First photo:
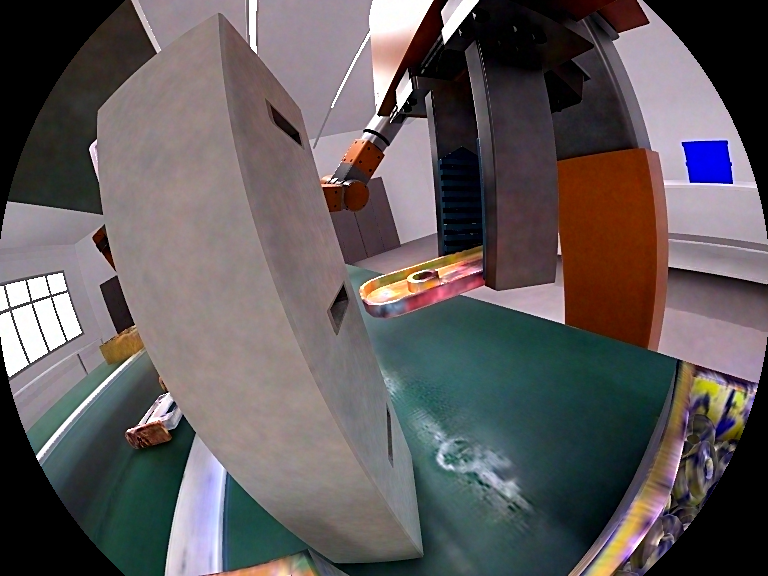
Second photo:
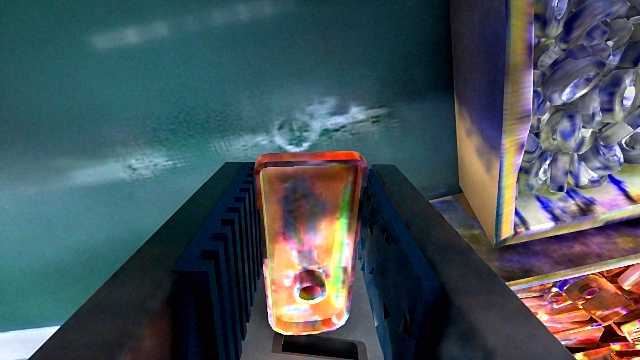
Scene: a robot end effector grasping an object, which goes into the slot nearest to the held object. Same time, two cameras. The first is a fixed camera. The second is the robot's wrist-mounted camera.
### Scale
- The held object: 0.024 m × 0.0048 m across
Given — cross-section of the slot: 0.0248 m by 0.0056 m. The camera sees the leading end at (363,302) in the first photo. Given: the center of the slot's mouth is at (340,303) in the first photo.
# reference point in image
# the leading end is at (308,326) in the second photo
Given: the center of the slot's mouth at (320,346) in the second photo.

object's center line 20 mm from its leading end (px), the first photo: (423,282)
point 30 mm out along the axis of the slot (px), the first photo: (442,275)
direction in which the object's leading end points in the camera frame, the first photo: [-0.94, 0.31, -0.11]
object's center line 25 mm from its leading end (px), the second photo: (309,274)
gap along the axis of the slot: 5.5 mm
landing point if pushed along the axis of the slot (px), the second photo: (305,336)
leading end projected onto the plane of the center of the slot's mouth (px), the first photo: (346,307)
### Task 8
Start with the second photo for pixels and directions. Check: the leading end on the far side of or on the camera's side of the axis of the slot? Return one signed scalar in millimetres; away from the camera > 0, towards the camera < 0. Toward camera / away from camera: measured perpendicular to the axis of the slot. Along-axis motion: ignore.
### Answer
1.3
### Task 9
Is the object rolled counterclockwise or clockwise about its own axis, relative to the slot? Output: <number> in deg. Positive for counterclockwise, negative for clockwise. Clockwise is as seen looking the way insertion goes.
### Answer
6
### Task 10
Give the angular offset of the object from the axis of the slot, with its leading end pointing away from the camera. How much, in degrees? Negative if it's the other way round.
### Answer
3
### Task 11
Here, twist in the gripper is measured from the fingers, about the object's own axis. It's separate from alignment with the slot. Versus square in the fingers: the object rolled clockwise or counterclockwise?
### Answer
counterclockwise
